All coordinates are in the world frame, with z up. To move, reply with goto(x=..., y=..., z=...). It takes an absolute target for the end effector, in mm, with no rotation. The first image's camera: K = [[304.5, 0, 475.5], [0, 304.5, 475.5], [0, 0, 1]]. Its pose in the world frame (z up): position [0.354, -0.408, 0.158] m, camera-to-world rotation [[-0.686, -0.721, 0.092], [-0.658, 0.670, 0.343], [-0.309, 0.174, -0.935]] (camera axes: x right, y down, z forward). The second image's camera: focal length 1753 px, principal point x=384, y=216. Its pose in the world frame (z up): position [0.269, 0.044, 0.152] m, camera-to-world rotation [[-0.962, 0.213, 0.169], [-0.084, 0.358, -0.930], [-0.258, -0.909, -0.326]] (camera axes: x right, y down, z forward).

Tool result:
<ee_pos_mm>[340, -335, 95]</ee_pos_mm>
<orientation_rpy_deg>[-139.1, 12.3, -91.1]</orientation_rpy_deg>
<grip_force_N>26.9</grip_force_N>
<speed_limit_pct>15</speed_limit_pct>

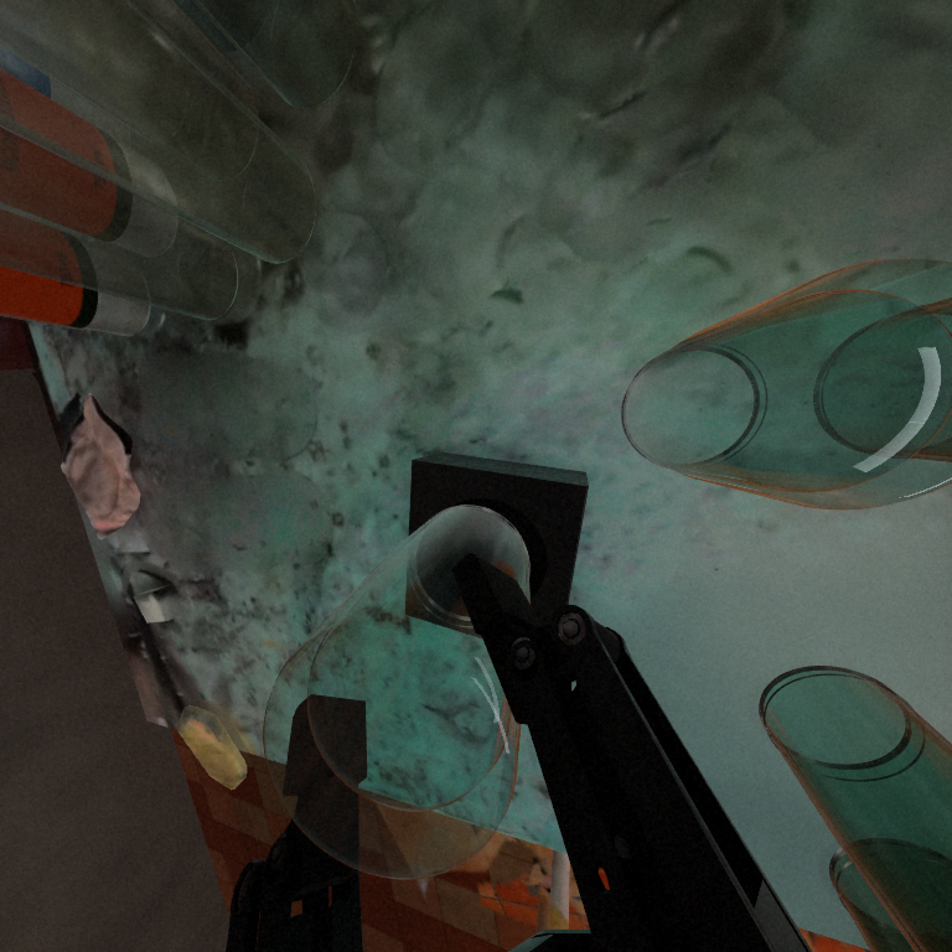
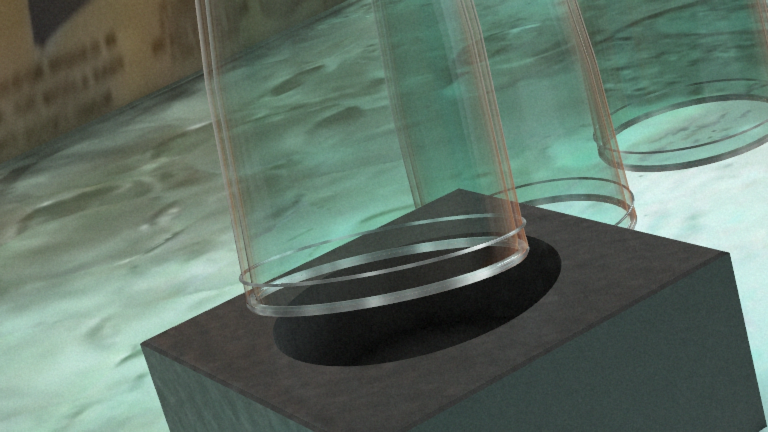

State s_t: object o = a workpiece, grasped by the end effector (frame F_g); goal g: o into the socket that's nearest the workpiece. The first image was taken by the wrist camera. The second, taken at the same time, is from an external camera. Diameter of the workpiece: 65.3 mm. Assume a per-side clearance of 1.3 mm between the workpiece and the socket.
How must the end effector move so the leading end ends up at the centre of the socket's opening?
goto(x=336, y=-341, z=88)
